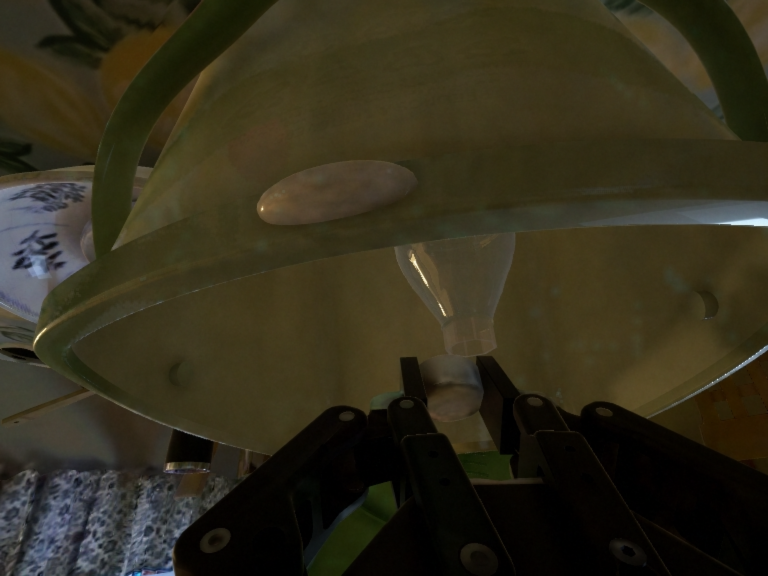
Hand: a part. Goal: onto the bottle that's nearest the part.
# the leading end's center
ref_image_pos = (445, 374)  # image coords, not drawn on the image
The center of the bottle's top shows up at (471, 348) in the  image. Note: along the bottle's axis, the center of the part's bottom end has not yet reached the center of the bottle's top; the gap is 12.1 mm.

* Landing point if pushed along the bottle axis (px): (442, 347)

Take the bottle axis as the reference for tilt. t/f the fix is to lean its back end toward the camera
false

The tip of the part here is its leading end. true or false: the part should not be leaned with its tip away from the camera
true

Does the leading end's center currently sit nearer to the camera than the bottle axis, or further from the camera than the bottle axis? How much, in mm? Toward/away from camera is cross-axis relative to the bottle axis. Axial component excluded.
Nearer, 5.0 mm
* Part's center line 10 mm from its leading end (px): (448, 394)

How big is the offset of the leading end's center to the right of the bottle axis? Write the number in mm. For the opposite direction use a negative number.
-12.4

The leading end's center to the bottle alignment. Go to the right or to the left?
Right
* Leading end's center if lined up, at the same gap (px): (475, 375)
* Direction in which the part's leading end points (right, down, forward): [-0.02, -0.64, 0.77]
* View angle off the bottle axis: 70°

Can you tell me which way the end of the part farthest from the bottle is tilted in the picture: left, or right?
Right

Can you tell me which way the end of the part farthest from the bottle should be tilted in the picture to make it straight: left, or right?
Left
